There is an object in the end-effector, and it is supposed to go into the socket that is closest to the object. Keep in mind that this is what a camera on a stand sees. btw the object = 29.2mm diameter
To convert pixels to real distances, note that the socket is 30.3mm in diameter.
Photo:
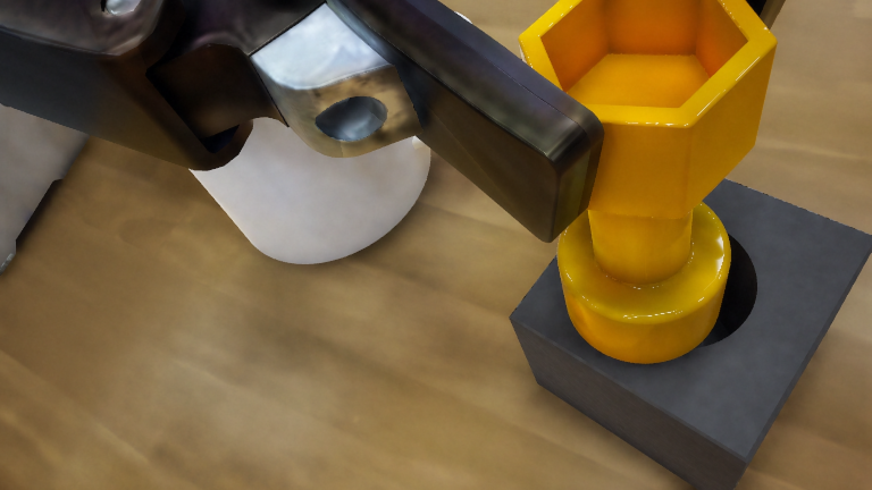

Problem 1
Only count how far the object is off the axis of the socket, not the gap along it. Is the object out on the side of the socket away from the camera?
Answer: No
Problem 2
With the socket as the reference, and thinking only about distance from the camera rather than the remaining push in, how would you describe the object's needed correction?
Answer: Further from the camera
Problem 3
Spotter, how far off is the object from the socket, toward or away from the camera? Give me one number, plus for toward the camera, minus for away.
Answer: +4.3 mm
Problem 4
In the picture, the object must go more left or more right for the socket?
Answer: More right
